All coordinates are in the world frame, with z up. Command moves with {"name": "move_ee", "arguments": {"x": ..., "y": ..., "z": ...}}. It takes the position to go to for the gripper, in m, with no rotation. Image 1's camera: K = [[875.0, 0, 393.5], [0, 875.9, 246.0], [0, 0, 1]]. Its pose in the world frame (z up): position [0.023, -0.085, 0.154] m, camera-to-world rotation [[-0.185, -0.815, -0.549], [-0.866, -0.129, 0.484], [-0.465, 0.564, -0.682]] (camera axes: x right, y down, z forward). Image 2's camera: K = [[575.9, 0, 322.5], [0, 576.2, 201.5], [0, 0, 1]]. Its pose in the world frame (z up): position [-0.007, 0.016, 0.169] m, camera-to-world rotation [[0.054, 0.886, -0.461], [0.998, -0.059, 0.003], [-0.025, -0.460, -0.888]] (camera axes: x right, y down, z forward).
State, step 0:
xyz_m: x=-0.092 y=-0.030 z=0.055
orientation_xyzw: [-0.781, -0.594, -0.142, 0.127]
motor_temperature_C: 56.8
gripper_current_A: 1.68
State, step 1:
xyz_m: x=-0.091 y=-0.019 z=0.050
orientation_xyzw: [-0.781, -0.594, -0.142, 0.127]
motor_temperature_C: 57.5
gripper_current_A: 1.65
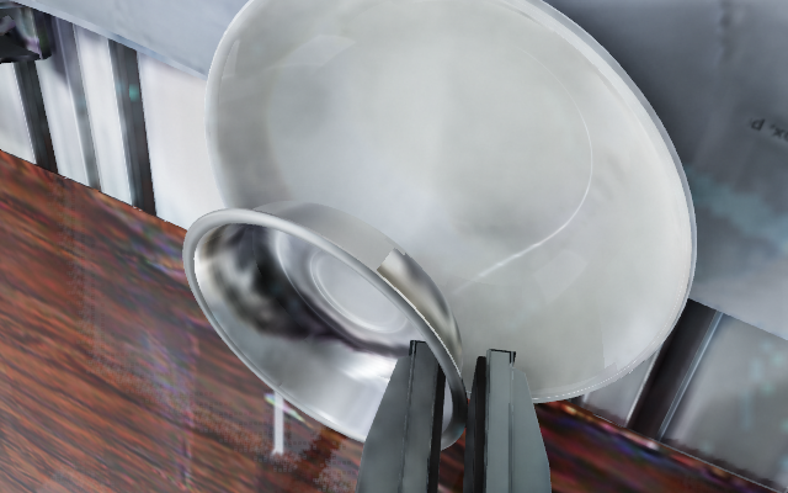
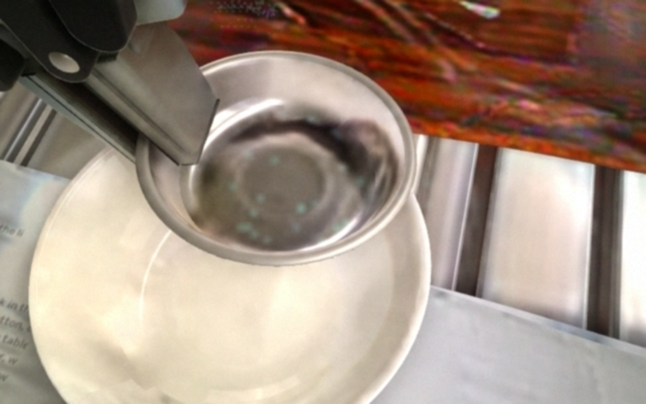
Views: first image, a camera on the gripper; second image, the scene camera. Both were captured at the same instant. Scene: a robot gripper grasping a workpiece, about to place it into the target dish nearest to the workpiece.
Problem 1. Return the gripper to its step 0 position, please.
{"name": "move_ee", "arguments": {"x": -0.092, "y": -0.030, "z": 0.055}}
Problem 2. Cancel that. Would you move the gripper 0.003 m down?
{"name": "move_ee", "arguments": {"x": -0.091, "y": -0.019, "z": 0.047}}
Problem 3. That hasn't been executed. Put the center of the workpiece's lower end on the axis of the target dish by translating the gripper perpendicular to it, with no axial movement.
{"name": "move_ee", "arguments": {"x": -0.076, "y": -0.032, "z": 0.050}}
